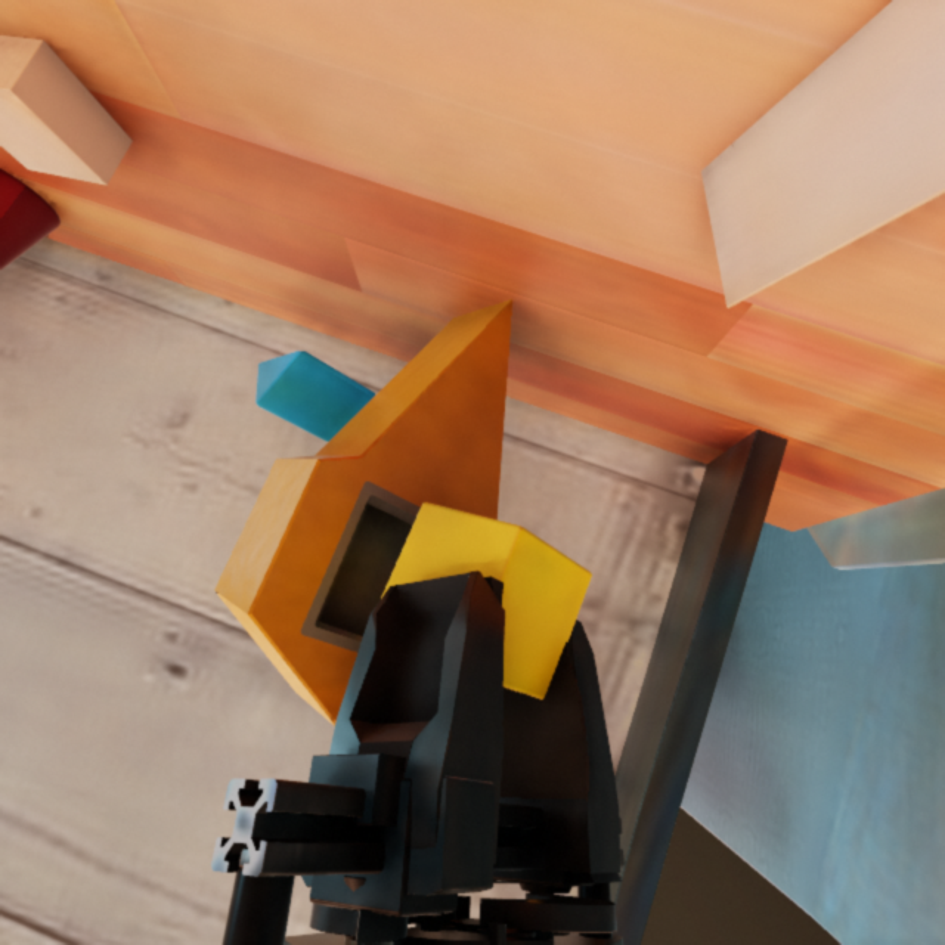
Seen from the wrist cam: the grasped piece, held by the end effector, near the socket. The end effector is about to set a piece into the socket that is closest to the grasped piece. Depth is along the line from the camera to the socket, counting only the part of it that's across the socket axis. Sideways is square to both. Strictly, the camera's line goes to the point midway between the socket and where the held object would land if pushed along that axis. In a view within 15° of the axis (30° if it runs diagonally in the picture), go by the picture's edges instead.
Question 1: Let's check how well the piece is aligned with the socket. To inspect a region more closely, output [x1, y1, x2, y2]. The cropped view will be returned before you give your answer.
[230, 370, 650, 790]
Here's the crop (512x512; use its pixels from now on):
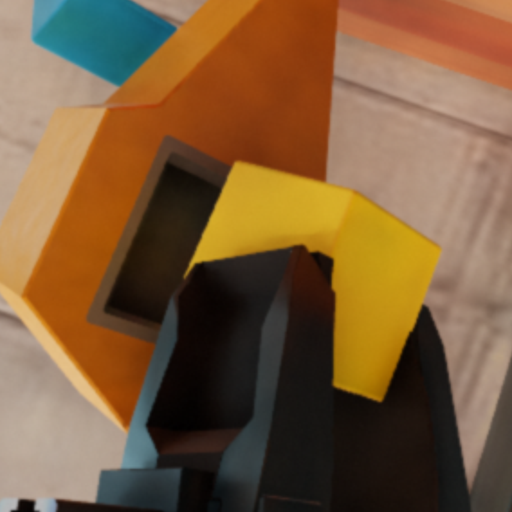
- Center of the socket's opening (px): [206, 257]
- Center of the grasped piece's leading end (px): [253, 257]
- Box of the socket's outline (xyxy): [101, 150, 295, 358]
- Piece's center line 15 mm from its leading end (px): [311, 279]
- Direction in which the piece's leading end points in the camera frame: [-0.71, -0.13, 0.69]

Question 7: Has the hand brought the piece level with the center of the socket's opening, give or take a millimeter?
No
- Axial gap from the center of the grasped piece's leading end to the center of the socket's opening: 17 mm
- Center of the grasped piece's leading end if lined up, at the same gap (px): [250, 272]

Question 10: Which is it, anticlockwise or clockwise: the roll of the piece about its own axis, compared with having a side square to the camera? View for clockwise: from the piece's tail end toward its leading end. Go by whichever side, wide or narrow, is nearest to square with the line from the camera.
Clockwise

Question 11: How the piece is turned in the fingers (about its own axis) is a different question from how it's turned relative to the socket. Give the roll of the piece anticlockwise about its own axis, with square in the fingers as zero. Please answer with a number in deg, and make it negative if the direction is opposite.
0

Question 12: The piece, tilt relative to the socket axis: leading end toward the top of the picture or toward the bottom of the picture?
Up

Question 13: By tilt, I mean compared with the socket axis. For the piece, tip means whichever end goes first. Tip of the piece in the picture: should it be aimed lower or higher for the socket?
lower

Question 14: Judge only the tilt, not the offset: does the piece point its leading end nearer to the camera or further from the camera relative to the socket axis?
Nearer

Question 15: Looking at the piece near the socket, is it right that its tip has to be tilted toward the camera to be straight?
No
